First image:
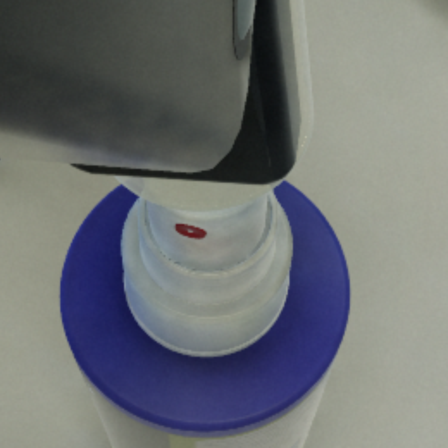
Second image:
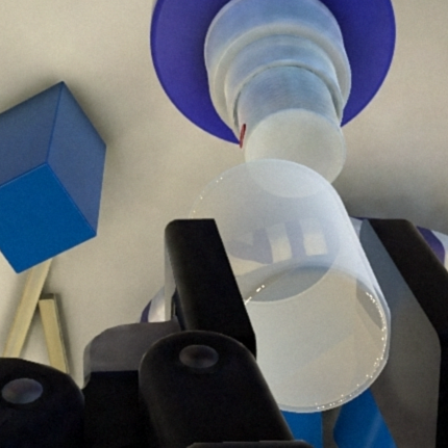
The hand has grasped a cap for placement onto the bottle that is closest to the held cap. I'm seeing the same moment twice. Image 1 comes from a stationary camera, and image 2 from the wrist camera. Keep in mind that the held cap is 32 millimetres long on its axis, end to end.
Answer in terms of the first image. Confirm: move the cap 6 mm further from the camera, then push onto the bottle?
Not yet. Swing the cap's back end 4.9° to the right and 6.7° nearer to the camera, pivoting on its leading end. Then make that move, and slide it straight on.
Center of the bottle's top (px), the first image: (206, 160)
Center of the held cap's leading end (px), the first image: (204, 117)
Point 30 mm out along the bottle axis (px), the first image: (206, 44)
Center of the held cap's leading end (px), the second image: (266, 233)
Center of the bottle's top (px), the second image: (294, 155)
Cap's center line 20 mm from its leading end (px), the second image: (291, 297)
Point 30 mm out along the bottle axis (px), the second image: (312, 250)
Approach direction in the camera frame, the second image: [0.11, -0.38, 0.92]
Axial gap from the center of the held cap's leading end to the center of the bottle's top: 25 mm
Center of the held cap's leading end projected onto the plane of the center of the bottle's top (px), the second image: (257, 157)
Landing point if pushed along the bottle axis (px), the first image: (205, 203)
